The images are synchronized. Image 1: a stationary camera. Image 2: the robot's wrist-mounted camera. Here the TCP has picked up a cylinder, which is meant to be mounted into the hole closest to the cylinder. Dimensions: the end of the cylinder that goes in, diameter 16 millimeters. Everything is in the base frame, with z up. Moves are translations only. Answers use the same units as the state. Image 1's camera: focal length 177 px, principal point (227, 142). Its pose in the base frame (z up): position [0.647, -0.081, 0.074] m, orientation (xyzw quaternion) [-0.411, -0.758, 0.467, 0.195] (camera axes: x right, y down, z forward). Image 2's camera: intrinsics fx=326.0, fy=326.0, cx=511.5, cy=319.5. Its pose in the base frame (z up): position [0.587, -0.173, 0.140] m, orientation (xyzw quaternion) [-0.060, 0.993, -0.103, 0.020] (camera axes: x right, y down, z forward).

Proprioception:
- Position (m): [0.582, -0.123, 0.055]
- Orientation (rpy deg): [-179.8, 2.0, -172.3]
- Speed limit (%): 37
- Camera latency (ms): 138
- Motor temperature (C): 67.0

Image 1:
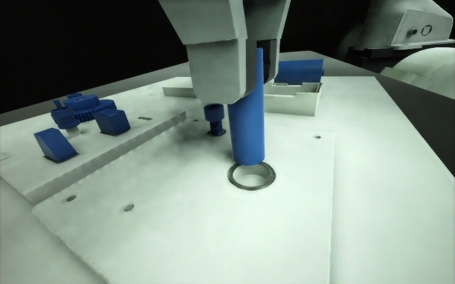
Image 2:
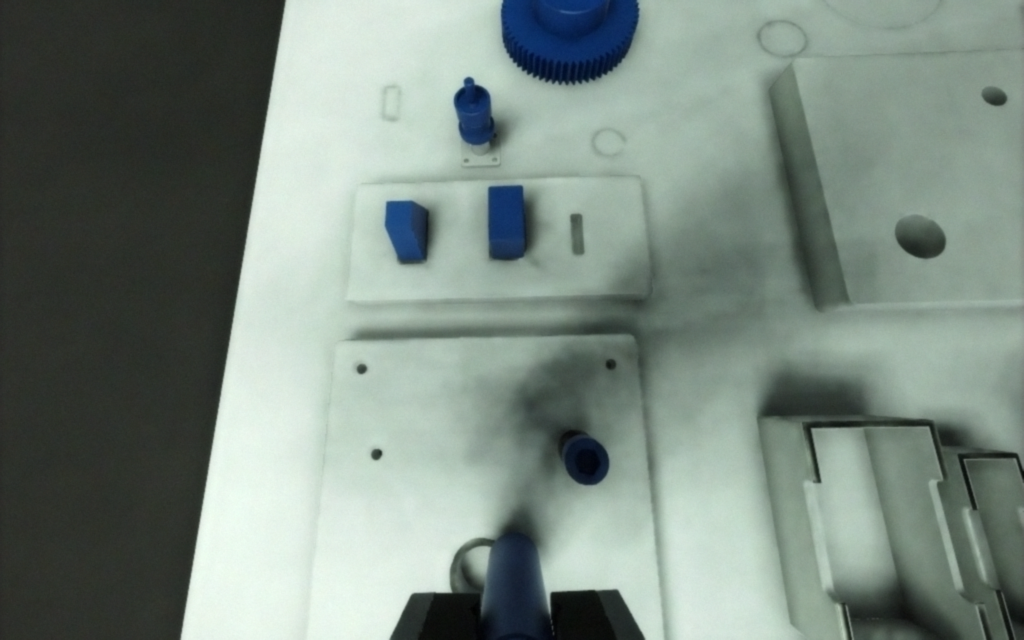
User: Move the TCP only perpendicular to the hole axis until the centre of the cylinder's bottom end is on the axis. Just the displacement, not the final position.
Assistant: [0.009, 0.006, 0.000]
